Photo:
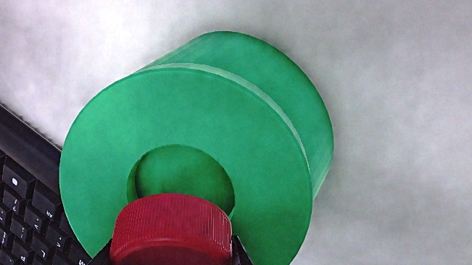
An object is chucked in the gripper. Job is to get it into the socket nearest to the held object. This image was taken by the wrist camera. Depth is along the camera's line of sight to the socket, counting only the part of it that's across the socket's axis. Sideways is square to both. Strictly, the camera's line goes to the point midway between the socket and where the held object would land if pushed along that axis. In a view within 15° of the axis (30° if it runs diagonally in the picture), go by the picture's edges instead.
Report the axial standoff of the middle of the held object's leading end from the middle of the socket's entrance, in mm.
14.4 mm

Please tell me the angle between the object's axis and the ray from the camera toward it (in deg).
57°

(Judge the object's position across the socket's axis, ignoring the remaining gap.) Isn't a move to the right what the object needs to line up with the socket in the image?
No

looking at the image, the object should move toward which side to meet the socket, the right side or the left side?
the left side

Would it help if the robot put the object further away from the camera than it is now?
No

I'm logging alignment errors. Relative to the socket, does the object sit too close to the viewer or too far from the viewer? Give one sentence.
It sits too far from the viewer.

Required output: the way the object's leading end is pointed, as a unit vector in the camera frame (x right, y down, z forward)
[-0.01, -0.64, 0.77]

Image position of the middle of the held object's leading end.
[173, 229]

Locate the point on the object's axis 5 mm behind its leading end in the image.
[172, 246]

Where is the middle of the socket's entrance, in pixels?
[179, 196]

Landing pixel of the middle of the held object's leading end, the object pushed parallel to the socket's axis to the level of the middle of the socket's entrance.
[186, 204]

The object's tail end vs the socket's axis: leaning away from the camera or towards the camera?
away

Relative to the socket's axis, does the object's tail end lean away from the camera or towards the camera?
away

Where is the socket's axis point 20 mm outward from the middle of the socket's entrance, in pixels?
[160, 232]

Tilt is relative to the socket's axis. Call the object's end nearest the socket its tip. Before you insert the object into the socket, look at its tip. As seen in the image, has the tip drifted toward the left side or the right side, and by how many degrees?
The left side, 19 degrees
